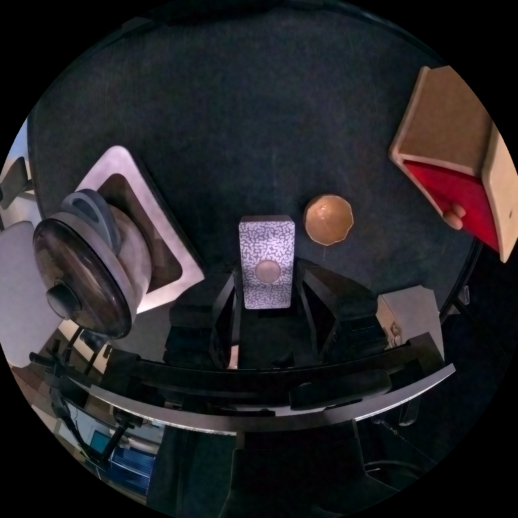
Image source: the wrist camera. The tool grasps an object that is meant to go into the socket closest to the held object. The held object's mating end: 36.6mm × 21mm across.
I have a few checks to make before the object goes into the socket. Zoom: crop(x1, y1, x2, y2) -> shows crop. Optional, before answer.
crop(180, 180, 330, 330)
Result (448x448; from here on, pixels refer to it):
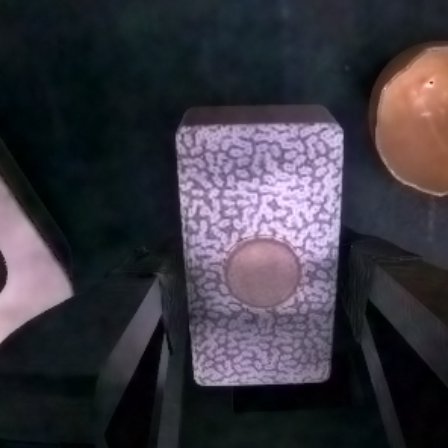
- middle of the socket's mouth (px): (295, 381)
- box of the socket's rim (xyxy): [231, 353, 365, 412]
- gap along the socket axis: 0.008 m
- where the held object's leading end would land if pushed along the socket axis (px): (260, 382)
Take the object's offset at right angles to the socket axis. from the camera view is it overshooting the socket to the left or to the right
to the left
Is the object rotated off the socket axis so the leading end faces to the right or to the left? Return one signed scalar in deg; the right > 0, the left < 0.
0.1
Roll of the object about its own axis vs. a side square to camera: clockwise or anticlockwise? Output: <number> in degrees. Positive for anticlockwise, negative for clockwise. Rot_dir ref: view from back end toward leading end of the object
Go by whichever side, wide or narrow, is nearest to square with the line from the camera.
2.8
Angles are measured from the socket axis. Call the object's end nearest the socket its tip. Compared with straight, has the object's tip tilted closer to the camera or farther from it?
Closer to the camera.
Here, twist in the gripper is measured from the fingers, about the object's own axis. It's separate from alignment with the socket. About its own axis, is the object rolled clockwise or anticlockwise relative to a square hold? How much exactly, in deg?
0.1° anticlockwise
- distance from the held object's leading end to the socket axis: 0.010 m
